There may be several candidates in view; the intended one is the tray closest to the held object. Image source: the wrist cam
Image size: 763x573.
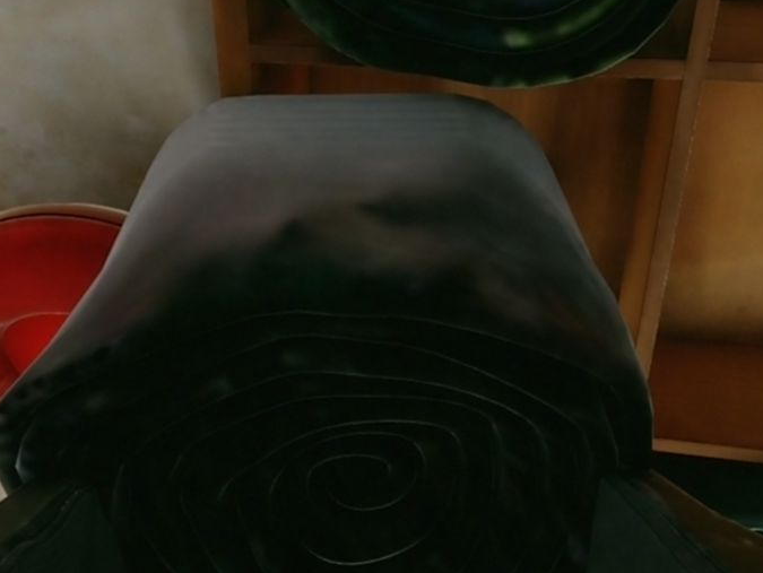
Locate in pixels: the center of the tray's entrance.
(448, 261)
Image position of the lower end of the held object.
(347, 287)
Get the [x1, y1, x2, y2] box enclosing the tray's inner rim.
[249, 60, 688, 435]
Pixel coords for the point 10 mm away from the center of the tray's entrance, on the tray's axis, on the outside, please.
(442, 284)
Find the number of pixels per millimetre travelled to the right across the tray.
4.8
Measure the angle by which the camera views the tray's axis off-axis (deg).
29°
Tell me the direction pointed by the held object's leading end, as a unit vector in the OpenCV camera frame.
[0.03, -0.57, 0.82]
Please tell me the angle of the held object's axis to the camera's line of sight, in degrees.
31°
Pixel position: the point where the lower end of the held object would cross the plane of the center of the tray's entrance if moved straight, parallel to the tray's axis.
(361, 254)
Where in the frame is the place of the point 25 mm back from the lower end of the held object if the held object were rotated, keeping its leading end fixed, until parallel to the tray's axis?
(318, 355)
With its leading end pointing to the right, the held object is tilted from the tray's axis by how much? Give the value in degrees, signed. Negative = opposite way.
-11
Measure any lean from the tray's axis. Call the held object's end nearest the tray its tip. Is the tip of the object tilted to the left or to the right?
The tip is tilted to the left.
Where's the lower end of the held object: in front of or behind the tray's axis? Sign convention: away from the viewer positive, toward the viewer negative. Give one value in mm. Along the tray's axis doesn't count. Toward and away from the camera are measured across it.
5.1
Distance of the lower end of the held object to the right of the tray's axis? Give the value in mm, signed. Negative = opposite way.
-18.0
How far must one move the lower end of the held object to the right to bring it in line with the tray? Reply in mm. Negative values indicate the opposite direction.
18.0
